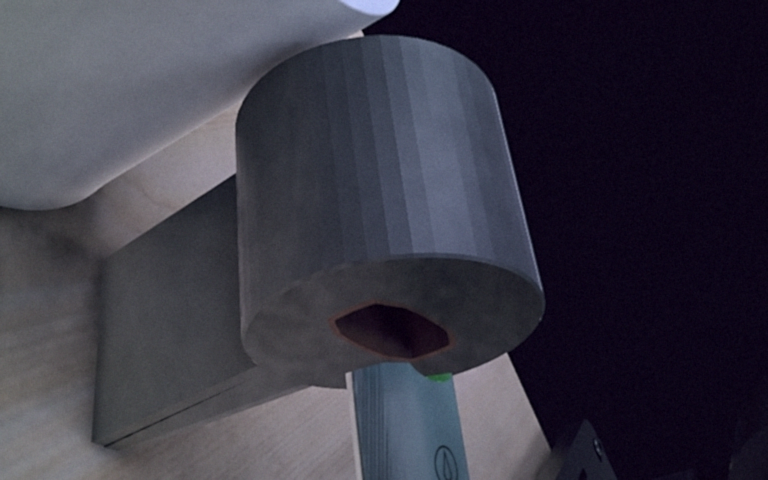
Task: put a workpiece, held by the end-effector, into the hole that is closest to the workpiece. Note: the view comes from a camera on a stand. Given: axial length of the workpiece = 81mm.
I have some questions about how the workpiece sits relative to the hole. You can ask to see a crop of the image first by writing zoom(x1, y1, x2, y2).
zoom(260, 210, 530, 480)
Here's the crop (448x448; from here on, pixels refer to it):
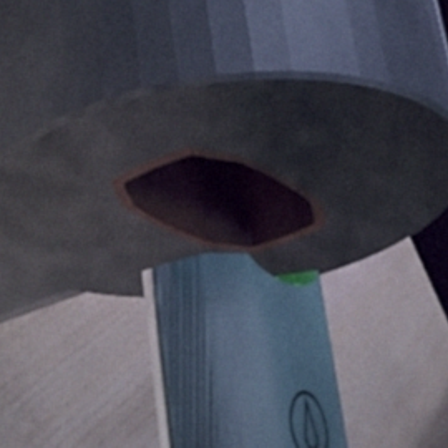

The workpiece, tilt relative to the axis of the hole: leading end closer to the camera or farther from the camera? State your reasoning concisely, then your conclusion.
If it were straight, the workpiece would be seen about 68° from end-on
It's seen about 78° from end-on
Its tail end leans 78 - 68 = 10° farther from the camera, so its leading end points closer to the camera
=> Closer

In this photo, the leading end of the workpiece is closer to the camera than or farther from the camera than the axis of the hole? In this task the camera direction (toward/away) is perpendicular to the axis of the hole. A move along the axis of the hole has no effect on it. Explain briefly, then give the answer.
Leading end at [235, 275], hole at [224, 204]
Gap along the axis ≈ 9.7 mm
Pushed straight in, it lands at [224, 192]
Its miss has a component of 11.5 px closer to the camera
Scale that way ≈ 3.81 px/mm
Offset = 11.5 / 3.81 = 3.0 mm
=> Closer
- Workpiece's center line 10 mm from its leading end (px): [248, 369]
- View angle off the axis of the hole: 65 degrees
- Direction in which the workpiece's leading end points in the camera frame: [-0.13, -0.92, 0.36]
